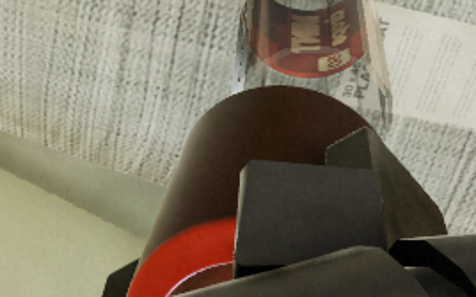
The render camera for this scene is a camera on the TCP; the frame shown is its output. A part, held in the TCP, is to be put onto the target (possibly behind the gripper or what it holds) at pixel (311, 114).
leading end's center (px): (286, 183)
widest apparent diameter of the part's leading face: 219 px
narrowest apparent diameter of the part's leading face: 187 px
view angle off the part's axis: 33°
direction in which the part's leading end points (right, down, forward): [0.12, -0.30, 0.95]
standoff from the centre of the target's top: 21 mm
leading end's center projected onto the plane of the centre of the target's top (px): (287, 110)
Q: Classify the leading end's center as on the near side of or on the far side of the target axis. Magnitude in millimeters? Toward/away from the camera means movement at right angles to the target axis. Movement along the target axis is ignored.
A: 1 mm to the near side
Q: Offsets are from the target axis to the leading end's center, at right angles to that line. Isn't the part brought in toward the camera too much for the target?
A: Yes
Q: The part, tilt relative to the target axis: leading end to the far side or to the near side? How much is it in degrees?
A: 10° to the far side
